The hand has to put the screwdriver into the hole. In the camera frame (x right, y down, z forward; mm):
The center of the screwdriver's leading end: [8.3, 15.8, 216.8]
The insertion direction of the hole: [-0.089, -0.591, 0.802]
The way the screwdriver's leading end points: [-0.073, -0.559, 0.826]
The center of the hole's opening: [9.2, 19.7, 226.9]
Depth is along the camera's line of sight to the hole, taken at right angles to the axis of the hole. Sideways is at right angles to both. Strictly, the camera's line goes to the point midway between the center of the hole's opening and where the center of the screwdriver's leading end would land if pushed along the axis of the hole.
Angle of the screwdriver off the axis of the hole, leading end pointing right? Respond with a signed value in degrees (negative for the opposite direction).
1
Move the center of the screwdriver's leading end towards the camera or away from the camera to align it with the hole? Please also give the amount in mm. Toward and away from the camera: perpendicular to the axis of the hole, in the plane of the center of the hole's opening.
9.2 mm away
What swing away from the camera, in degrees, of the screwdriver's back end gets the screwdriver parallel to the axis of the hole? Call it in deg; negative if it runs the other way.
2
